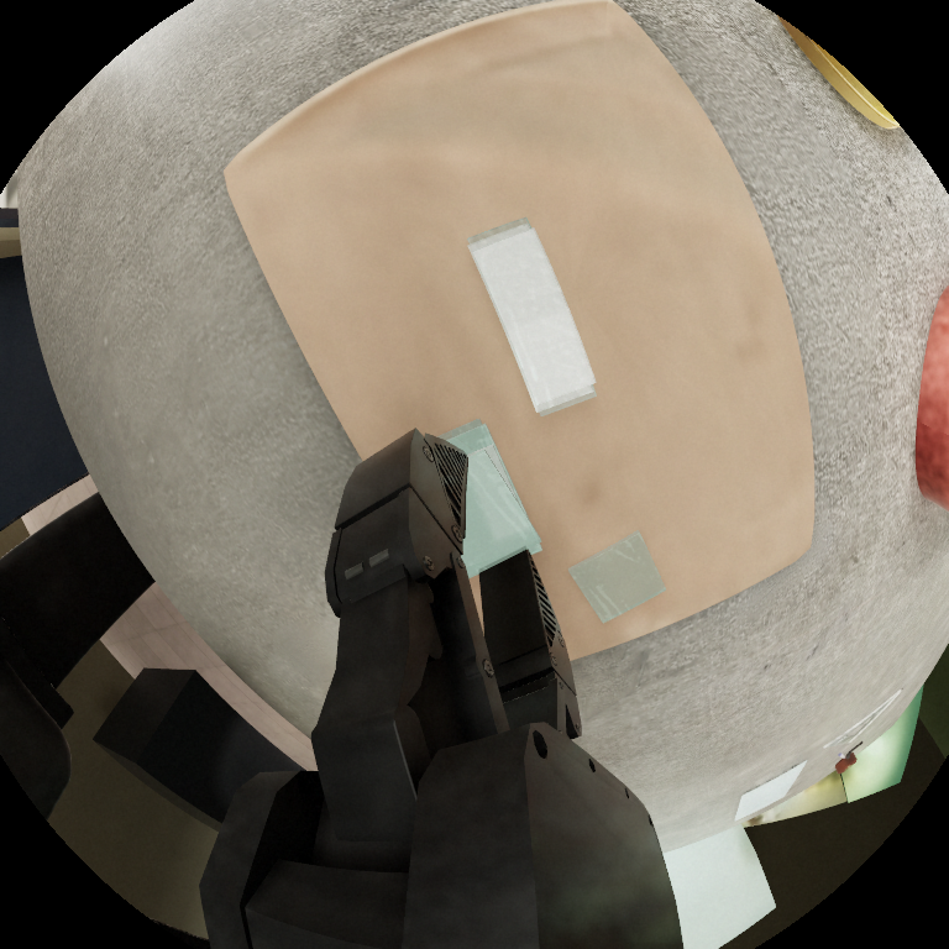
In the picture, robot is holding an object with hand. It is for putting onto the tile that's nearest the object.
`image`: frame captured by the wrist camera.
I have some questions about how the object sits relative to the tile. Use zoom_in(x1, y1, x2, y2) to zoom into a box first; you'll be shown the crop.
zoom_in(350, 400, 580, 630)
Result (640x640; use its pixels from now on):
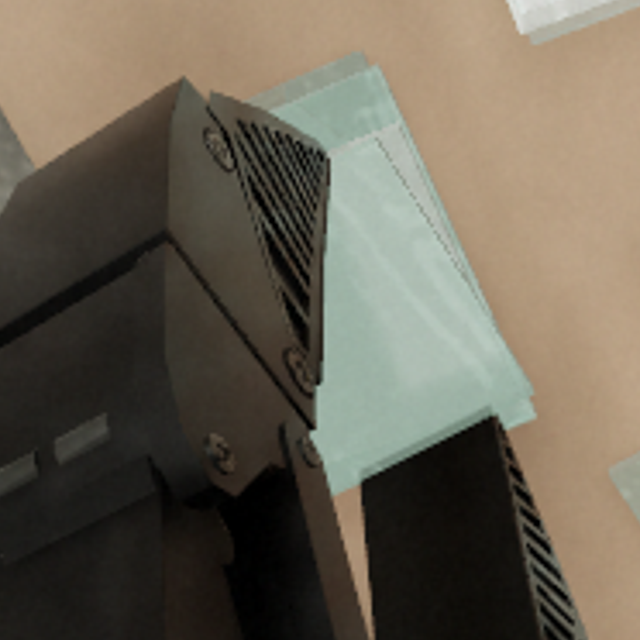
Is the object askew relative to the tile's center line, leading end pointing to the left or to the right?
left
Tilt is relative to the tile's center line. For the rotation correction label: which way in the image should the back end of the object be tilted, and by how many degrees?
Left, 3°
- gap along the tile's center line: 4 mm
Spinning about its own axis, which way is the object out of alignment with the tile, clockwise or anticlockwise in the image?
It's out anticlockwise.
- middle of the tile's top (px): (342, 317)
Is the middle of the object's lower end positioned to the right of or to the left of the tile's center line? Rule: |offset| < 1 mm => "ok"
ok
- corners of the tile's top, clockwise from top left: (152, 228), (399, 125), (520, 397), (293, 476)
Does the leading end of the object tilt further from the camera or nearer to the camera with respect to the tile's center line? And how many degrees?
0 degrees
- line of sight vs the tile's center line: 28 degrees
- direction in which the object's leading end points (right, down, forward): [-0.02, -0.38, 0.93]
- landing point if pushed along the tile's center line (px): (345, 318)
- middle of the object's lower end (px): (344, 330)
